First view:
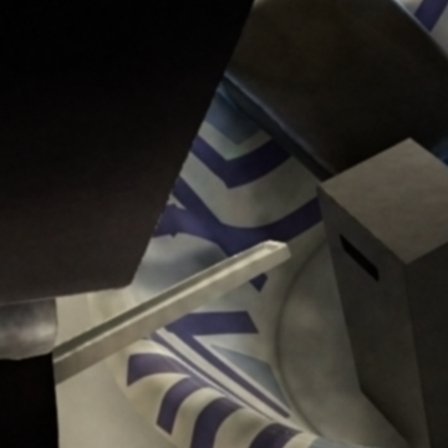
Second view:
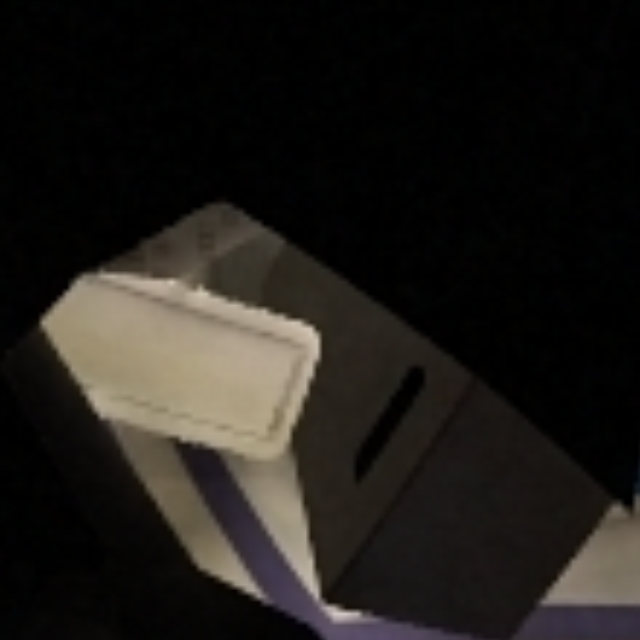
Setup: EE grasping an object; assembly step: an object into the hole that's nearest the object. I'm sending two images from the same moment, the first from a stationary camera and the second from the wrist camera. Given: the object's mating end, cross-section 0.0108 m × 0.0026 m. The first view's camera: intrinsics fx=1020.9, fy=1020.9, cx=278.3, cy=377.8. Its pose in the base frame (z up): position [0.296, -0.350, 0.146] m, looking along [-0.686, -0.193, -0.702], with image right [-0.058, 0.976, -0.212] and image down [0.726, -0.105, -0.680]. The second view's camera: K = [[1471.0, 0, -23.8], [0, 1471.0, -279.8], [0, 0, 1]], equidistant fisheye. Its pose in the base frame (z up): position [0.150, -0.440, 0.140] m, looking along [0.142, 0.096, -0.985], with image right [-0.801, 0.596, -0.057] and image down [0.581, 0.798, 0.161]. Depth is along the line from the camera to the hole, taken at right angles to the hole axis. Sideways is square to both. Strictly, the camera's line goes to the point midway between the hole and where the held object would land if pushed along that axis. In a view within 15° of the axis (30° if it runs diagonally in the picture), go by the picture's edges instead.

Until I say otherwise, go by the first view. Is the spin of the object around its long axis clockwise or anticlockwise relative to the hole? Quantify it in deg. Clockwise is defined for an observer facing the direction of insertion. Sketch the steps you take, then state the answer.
Across its leading end, its midline runs from [277, 241] to [283, 254]
Matched to the hole, that would run from [279, 242] to [282, 253]
So it's rolled about 28° anticlockwise
Answer: 28° anticlockwise
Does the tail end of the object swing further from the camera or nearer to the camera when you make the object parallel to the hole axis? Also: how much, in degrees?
0°
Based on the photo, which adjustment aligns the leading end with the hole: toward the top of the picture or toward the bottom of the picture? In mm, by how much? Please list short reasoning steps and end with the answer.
Leading end at [280, 247], hole at [359, 258]
Gap along the axis ≈ 10.9 mm
Pushed straight in, it lands at [340, 216]
Its miss has a component of 45.7 px toward the top of the picture
Scale that way ≈ 6.44 px/mm
Offset = 45.7 / 6.44 = 7.1 mm
Answer: 7.1 mm down
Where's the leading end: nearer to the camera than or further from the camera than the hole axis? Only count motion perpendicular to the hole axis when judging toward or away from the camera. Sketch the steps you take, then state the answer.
The first view: leading end at [280, 247], hole at [359, 258]
The second view: leading end at [299, 396], hole at [388, 422]
Let g be the gap along the axis, d the offset away from the first view's camera, and s the offset downward in the first view
s ≈ -7.1 mm
In the first view it looks 9.9 mm out along the axis: 0.95 g + 0.32 d + 0.01 s = 9.9
In the second view it looks 0.0 mm across the axis (down is positive): -0.99 d + 0.17 s = 0.0
Solving: g = 10.9 mm, d = -1.2 mm
Answer: Nearer
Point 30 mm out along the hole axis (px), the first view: [192, 347]
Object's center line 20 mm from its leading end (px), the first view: [166, 309]
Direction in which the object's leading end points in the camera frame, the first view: [0.85, -0.48, 0.20]
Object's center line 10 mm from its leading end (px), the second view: [174, 359]
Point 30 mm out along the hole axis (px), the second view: [39, 314]
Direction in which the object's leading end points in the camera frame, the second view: [0.93, 0.36, 0.00]
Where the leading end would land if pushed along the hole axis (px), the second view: [426, 432]
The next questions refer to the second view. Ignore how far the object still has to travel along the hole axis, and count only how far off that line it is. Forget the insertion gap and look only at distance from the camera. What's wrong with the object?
Too close to the camera.
